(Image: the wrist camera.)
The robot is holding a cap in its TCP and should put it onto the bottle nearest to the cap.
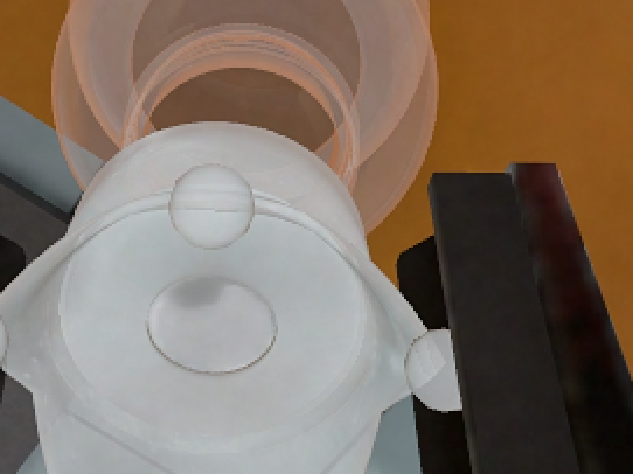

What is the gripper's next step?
Tilt the cap's back end 5° closer to the camera, pivoting on its leading end. Shift the cap 2 mm right and 4 mm closer to the camera. Then guide it straight on.
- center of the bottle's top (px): (237, 167)
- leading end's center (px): (217, 254)
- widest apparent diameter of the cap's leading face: 293 px
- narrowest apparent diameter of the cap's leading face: 247 px
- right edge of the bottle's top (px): (355, 177)
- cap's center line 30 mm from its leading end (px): (202, 427)
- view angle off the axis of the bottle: 22°
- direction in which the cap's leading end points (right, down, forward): [0.03, -0.41, 0.91]
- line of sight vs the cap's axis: 34°
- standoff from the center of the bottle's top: 21 mm
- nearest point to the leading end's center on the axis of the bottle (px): (233, 228)
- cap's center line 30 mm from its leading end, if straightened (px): (202, 405)
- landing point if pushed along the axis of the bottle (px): (224, 189)
